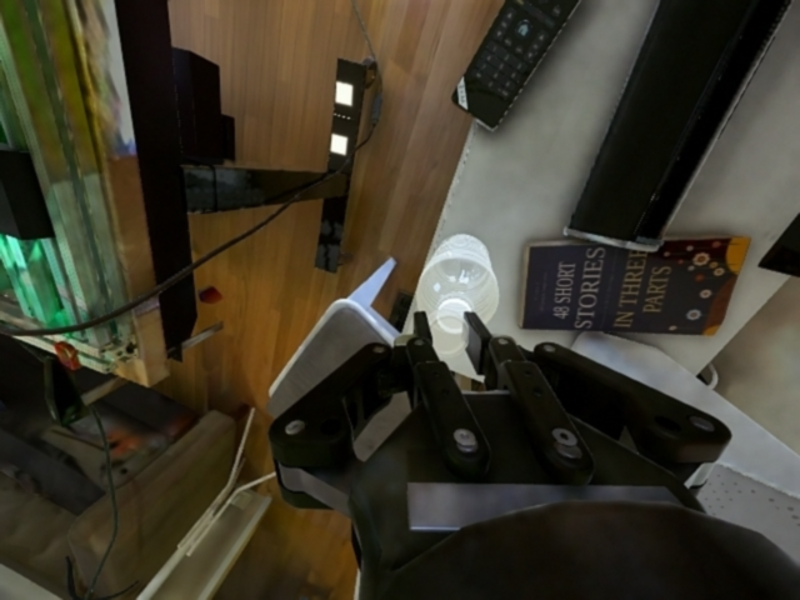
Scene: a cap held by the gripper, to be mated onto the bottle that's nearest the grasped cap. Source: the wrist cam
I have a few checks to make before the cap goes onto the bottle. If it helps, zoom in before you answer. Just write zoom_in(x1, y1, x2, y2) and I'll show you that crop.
zoom_in(410, 250, 540, 380)
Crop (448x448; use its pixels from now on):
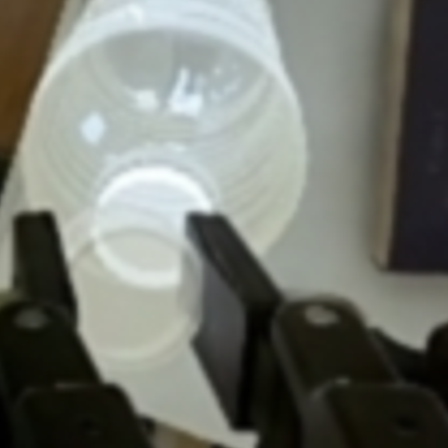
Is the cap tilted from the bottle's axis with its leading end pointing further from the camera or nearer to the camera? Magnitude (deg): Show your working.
Leading end at (117, 278)
10 mm back along its center line: (128, 295)
If it were straight, that would be at (113, 305)
The difference has a component of 10.4 px nearer to the camera
At about 5.23 px/mm, that's 10.4 / 5.23 = 2.0 mm
Its back end leans asin(2.0 / 10) = 12° that way, so its leading end points further from the camera
So: Further, 12°
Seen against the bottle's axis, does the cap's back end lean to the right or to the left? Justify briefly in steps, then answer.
Leading end at (117, 278)
10 mm back along its center line: (128, 295)
If it were straight, that would be at (113, 305)
The difference has a component of 14.1 px to the right
At about 6.02 px/mm, that's 14.1 / 6.02 = 2.3 mm
Its back end leans asin(2.3 / 10) = 13° that way, so its leading end points to the left
So: Right
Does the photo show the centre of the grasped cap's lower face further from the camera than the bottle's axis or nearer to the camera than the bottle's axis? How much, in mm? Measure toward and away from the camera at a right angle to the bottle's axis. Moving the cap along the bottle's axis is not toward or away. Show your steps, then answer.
Leading end at (117, 278), bottle at (151, 234)
Gap along the axis ≈ 7.9 mm
Pushed straight on, it lands at (121, 259)
Its miss has a component of 29.3 px further from the camera
Scale that way ≈ 4.89 px/mm
Offset = 29.3 / 4.89 = 6.0 mm
So: Further, 6.0 mm
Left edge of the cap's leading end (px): (41, 270)
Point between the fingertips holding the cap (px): (114, 263)
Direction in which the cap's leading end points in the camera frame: [-0.02, -0.18, 0.98]
